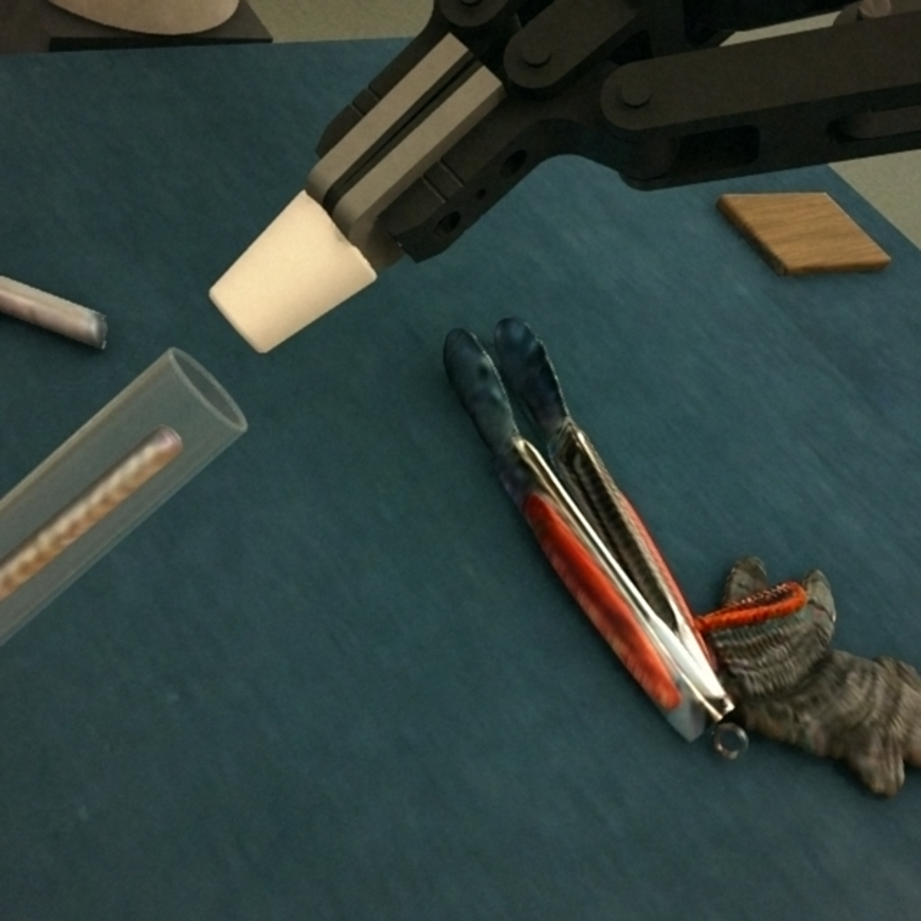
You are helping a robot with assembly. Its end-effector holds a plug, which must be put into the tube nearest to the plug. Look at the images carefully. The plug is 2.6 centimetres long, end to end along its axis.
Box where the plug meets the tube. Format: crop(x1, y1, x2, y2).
crop(20, 120, 390, 490)
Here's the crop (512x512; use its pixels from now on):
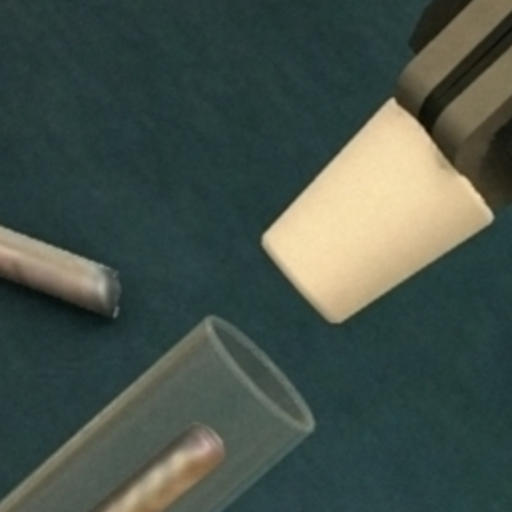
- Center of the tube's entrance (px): [262, 372]
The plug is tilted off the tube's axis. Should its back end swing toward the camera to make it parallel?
Yes
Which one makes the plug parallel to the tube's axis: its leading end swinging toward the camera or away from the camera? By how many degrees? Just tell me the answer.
Away, 4°
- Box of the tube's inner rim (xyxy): [213, 321, 310, 423]
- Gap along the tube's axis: 12.2 mm
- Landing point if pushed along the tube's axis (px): [231, 343]
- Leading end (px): [297, 283]
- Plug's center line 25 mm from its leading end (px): [438, 163]
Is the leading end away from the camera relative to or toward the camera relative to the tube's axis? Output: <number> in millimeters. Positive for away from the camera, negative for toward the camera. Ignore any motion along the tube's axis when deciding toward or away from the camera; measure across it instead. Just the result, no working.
-1.7
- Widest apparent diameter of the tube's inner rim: 138 px
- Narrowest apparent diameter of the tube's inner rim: 27 px
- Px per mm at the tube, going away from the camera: 1.4
